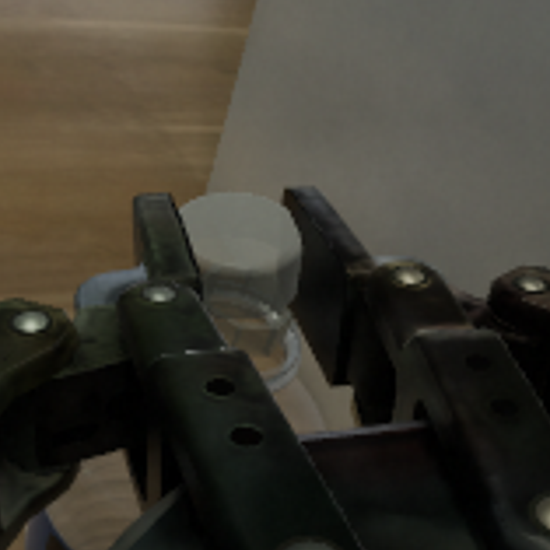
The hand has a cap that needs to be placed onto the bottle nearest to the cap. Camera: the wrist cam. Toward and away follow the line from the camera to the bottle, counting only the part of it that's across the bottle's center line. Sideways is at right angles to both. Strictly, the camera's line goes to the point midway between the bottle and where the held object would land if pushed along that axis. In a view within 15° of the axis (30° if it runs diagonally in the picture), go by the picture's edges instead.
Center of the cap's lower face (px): (232, 275)
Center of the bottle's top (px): (247, 294)
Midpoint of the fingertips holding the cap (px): (225, 233)
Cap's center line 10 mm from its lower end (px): (236, 232)
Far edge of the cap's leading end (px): (245, 237)
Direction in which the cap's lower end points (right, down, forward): [0.04, 0.82, 0.57]
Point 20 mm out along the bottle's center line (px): (275, 211)
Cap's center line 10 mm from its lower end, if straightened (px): (246, 234)
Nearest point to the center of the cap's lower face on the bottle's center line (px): (252, 278)
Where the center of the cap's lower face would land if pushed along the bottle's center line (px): (227, 291)
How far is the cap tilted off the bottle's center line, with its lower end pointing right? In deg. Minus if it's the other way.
10
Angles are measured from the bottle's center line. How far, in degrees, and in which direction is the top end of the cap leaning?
10° to the left
